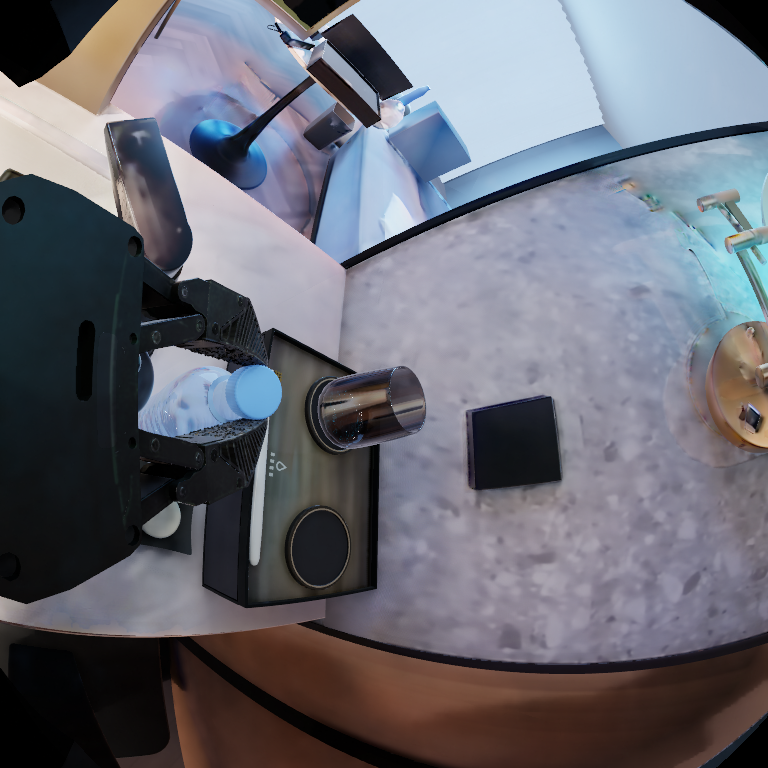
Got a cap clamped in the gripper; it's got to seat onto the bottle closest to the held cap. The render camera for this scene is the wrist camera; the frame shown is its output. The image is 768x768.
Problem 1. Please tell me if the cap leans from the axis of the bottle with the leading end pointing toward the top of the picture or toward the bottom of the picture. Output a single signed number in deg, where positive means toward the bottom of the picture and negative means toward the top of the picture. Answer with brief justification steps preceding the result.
Leading end at (248, 392)
10 mm back along its center line: (256, 392)
If it were straight, that would be at (258, 388)
The difference has a component of 2.6 px toward the bottom of the picture
At about 1.8 px/mm, that's 2.6 / 1.8 = 1.4 mm
Its rear end leans asin(1.4 / 10) = 8° that way, so its leading end points toward the top of the picture
Final answer: -8
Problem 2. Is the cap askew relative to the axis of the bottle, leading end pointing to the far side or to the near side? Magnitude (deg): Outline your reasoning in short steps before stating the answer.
If it were straight, the cap would be seen about 35° from end-on
It's seen about 25° from end-on
Its rear end leans 35 - 25 = 10° to the near side, so its leading end points to the far side
Final answer: Far side, 10°
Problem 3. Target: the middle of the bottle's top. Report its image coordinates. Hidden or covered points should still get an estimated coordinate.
(238, 396)
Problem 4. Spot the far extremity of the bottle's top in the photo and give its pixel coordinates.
(253, 391)
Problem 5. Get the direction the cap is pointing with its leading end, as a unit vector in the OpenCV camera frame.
[-0.74, 0.02, 0.67]
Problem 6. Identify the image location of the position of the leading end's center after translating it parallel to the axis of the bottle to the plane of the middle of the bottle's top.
(237, 396)
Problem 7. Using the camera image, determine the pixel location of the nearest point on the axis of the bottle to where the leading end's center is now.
(249, 392)
